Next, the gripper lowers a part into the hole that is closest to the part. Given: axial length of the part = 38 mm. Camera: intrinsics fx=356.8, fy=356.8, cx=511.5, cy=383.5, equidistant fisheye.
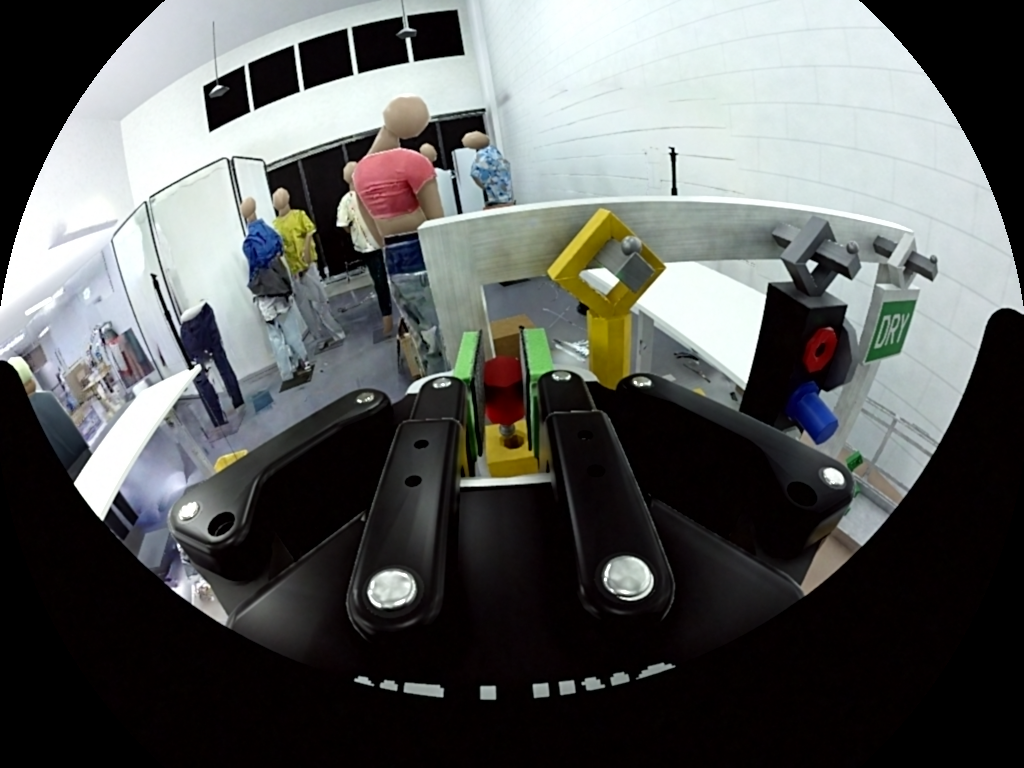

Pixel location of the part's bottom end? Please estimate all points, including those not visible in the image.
(507, 435)

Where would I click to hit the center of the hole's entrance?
(513, 439)

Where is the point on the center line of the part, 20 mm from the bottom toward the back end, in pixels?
(505, 404)

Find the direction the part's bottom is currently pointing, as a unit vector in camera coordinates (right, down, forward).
[0.05, 0.71, 0.71]

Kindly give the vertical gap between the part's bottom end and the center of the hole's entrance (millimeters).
3

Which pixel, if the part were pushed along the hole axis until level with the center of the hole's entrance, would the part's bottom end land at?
(508, 440)

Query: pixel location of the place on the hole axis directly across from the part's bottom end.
(512, 434)

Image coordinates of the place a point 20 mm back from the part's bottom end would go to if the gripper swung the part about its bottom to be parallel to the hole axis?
(500, 398)

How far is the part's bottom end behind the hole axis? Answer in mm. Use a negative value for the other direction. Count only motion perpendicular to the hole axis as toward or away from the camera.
0

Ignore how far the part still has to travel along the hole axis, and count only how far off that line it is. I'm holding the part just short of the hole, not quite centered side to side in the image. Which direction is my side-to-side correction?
Rightward.

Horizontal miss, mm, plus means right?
-2 mm

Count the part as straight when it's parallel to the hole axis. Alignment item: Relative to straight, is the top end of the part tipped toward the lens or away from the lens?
The top end is tipped 11° toward the lens.

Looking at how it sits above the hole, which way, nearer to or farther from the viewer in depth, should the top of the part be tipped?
Away from the viewer

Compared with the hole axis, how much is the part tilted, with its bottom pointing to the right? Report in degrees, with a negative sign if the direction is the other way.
-4

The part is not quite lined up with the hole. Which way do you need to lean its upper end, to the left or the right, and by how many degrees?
To the left, 4°
